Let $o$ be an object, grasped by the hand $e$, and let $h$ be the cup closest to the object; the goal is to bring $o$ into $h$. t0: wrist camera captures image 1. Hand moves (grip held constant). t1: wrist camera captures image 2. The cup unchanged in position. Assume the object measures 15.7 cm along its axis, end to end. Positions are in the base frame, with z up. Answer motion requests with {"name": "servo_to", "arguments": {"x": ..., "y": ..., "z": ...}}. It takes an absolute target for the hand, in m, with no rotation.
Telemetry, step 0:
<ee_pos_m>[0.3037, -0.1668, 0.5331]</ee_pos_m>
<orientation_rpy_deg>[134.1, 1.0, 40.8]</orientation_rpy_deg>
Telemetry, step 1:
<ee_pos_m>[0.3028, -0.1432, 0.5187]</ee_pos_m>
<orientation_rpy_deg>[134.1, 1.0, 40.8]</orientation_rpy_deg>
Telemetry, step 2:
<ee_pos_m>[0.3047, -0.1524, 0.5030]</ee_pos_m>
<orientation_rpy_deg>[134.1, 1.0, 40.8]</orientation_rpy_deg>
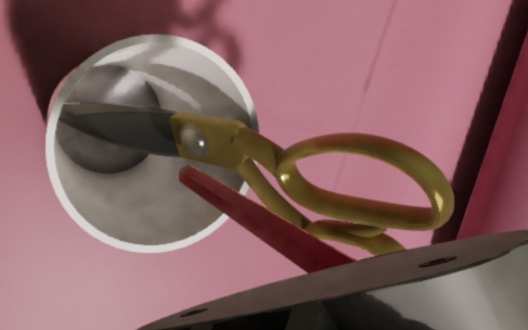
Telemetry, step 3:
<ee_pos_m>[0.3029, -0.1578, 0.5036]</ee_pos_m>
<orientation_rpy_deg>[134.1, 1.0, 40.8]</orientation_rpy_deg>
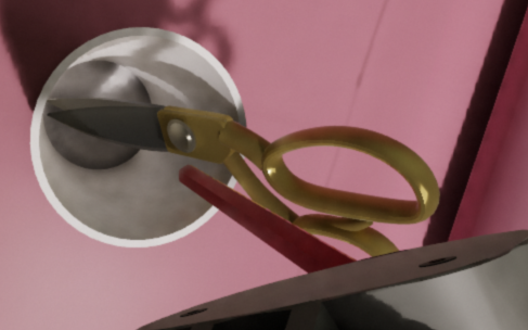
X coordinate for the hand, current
0.3029

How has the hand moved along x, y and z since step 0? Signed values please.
[-0.0008, 0.0090, -0.0295]
